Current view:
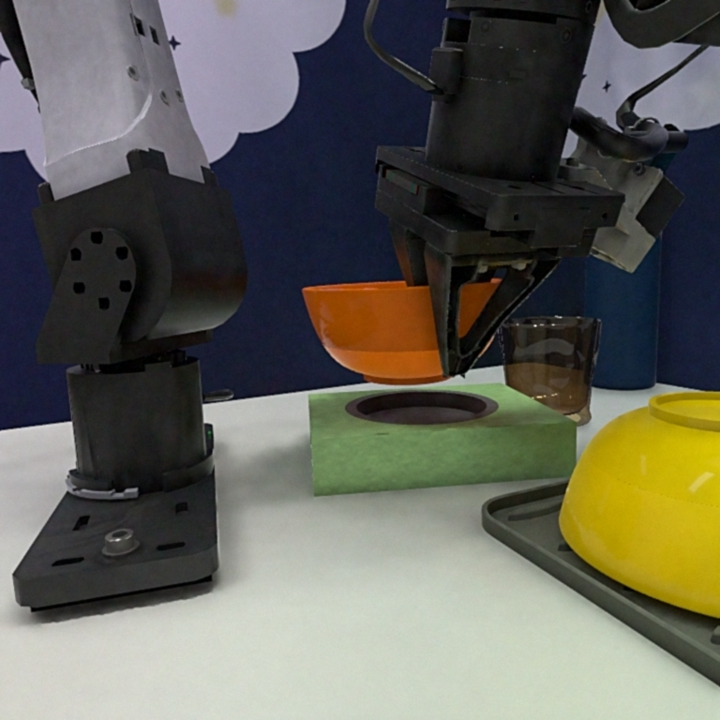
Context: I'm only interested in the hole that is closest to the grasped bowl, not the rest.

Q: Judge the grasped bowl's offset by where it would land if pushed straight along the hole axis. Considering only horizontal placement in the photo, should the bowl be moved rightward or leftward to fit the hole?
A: It should be moved rightward.
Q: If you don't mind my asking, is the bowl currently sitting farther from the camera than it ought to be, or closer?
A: closer
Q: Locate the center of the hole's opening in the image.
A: (420, 404)
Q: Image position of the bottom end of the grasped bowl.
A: (407, 376)
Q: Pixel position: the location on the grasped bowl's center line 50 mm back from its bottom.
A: (405, 291)
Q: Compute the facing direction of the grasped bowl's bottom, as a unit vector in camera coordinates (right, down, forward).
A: [0.04, 0.99, 0.16]
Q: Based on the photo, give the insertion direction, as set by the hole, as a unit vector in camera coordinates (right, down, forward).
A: [0.04, 0.99, 0.15]
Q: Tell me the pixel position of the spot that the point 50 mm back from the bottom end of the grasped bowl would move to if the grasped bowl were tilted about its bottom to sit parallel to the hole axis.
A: (405, 291)
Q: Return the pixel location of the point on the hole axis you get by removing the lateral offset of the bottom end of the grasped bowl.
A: (419, 369)
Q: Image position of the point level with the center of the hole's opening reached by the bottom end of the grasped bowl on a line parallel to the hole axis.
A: (408, 414)
